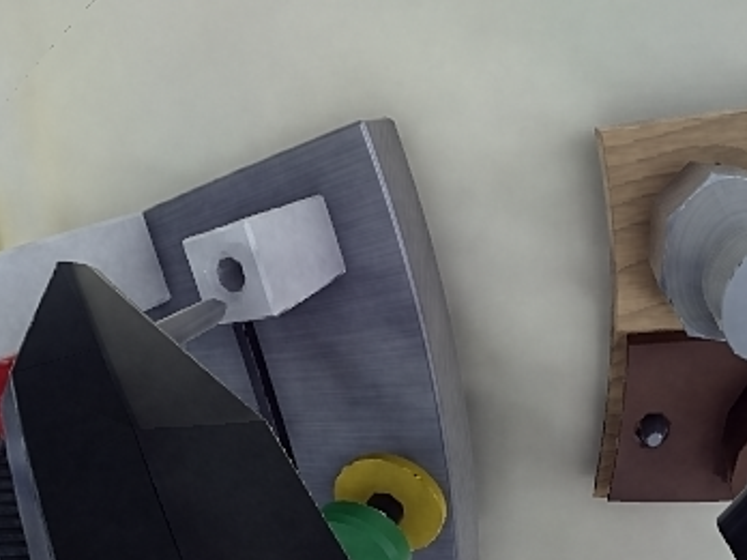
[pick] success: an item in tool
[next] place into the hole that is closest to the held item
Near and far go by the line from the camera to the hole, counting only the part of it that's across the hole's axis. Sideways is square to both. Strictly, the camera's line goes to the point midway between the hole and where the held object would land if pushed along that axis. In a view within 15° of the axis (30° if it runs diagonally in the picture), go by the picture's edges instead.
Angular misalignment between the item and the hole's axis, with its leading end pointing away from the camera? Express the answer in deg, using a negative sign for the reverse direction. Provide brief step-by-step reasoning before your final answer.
Leading end at [222, 305]
20 mm back along its center line: [175, 330]
If it were straight, that would be at [161, 337]
The difference has a component of 13.3 px closer to the camera
At about 2.77 px/mm, that's 13.3 / 2.77 = 4.8 mm
Its back end leans asin(4.8 / 20) = 14° that way, so its leading end points farther from the camera
Answer: 14
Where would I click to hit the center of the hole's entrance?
[225, 277]
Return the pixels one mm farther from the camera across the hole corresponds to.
2.8
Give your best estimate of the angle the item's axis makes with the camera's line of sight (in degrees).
33
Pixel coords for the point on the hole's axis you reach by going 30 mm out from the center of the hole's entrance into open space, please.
[131, 320]
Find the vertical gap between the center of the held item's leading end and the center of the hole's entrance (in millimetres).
4.6
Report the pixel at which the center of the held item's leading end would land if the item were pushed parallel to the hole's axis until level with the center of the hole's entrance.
[234, 299]
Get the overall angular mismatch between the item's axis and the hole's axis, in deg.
14
